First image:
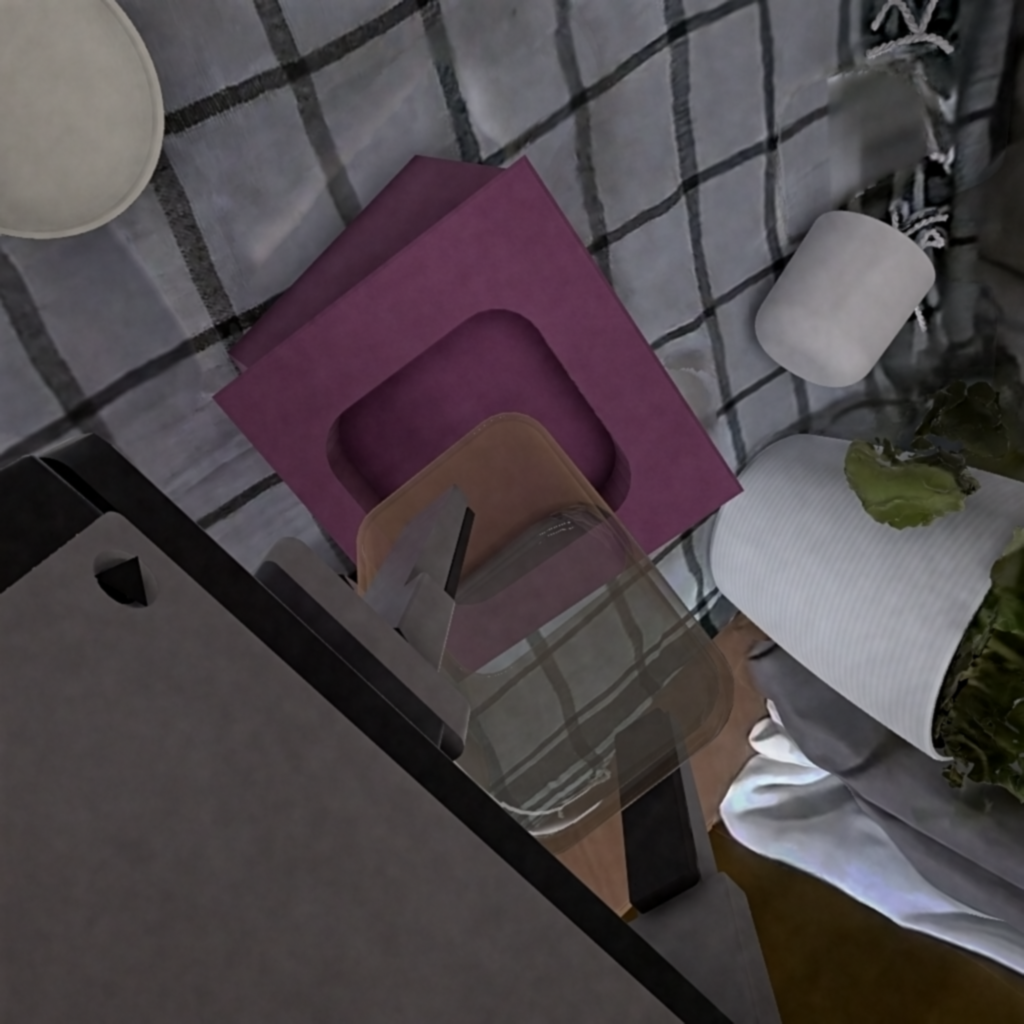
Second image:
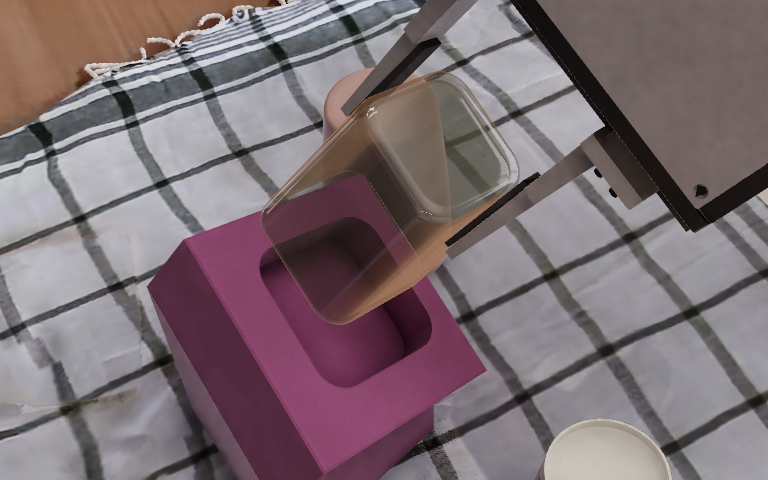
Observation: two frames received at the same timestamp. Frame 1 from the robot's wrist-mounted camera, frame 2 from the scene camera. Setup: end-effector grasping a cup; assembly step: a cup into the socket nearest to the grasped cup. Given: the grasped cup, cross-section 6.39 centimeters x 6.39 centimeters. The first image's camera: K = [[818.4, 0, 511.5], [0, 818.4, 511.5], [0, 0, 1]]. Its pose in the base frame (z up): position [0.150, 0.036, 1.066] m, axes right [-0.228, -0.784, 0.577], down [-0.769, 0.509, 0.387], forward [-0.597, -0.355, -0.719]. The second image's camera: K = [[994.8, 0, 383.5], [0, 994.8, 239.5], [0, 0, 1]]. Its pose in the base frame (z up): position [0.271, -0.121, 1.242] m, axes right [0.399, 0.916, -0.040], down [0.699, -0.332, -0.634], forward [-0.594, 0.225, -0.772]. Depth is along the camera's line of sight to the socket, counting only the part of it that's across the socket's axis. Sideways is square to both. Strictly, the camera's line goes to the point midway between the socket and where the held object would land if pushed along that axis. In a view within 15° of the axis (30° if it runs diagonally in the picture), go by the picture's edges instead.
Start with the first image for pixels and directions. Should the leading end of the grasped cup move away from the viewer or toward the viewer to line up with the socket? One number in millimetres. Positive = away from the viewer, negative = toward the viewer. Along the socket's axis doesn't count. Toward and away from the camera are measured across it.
-24.6

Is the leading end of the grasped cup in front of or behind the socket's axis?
behind

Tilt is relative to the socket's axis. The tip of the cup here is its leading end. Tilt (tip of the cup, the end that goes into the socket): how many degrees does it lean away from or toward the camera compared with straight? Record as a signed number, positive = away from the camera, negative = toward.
3.8°

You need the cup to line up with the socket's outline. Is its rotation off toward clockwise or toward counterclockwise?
It's off toward counterclockwise.

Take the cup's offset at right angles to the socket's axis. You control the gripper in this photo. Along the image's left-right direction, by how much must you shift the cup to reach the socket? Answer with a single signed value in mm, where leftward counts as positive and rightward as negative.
+2.4 mm

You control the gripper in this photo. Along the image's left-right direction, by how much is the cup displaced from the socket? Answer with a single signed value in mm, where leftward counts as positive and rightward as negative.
-2.4 mm

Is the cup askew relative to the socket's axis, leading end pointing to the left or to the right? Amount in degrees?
4.7 degrees left

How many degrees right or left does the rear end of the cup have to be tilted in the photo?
4.7° left.
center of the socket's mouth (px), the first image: (481, 465)
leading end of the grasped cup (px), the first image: (497, 550)
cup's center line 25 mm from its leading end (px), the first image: (509, 578)
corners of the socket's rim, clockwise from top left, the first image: (304, 440), (509, 287), (649, 489), (456, 622)
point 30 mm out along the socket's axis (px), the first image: (483, 496)
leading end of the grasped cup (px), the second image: (343, 243)
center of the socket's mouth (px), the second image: (348, 297)
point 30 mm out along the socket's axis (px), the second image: (383, 267)
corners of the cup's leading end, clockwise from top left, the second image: (248, 209), (357, 161), (432, 275), (328, 335)
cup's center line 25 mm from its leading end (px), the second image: (367, 219)
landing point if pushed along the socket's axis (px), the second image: (339, 247)
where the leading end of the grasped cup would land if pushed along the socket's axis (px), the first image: (497, 546)
